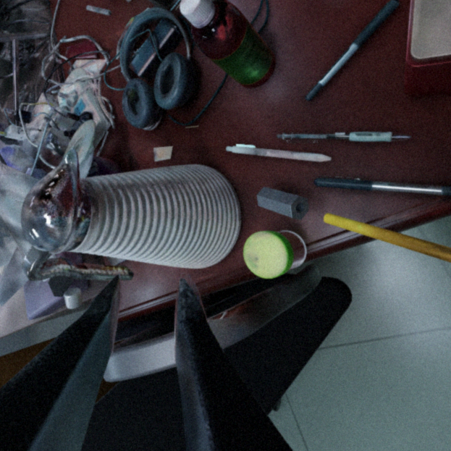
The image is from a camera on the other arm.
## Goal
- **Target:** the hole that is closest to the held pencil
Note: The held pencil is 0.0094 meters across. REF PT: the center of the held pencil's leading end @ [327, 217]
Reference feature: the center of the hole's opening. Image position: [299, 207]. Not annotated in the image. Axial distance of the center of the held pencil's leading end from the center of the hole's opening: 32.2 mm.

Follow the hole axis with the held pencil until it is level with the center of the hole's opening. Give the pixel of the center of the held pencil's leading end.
[299, 209]

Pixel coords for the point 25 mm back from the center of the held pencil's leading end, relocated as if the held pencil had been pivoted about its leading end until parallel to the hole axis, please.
[353, 226]

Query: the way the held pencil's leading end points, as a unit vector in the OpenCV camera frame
[-0.42, -0.13, 0.90]

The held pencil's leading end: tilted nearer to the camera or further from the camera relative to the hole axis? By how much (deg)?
1 degree nearer

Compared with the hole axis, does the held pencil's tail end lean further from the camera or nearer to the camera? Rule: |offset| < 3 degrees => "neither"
neither

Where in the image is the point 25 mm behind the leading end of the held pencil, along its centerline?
[353, 225]
